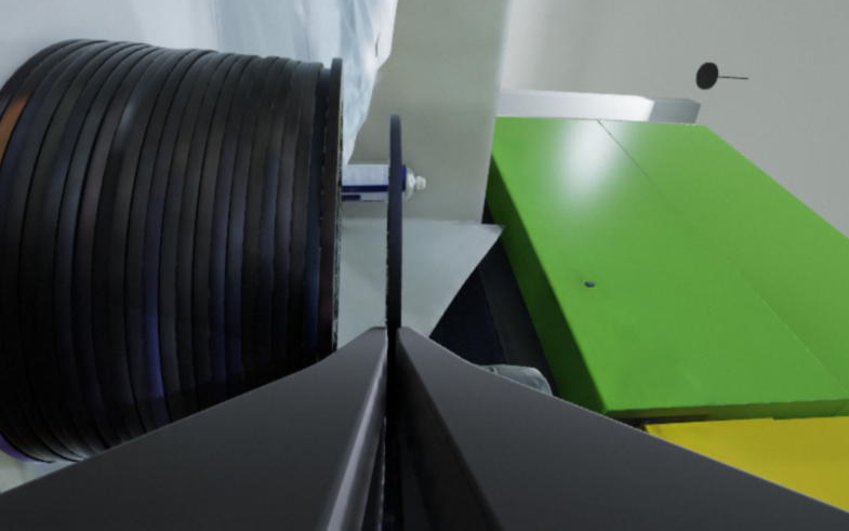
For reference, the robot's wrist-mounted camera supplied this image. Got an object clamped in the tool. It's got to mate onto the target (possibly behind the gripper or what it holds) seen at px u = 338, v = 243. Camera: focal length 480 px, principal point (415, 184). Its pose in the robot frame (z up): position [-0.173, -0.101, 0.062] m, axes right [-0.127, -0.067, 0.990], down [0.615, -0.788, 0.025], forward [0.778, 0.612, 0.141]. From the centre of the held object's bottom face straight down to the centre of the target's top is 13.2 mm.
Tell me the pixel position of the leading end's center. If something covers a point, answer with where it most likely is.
(386, 298)
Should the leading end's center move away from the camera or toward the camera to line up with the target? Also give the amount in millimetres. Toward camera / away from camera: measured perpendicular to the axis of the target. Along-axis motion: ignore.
Can't tell exactly from this view: probably between 10.0 mm toward and 12.0 mm away. I'd look again from closer, or from another side.
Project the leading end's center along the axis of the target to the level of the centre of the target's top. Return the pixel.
(337, 298)
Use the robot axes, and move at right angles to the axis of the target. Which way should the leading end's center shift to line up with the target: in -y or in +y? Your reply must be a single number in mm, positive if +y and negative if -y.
13.8
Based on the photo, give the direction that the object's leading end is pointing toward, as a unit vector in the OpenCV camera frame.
[-1.00, -0.02, -0.06]
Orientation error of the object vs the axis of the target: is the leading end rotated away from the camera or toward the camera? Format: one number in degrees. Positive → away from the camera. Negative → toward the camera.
4.7
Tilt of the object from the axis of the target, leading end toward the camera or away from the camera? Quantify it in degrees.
away, 4.7°
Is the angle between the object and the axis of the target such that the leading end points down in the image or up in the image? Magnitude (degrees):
up, 0.6°
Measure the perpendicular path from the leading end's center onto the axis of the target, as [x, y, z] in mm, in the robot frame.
[-5.4, 13.8, 0.0]
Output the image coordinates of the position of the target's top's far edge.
(340, 251)
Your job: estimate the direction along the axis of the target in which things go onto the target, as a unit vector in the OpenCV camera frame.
[-0.99, -0.03, -0.14]
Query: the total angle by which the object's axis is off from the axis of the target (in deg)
4.7°
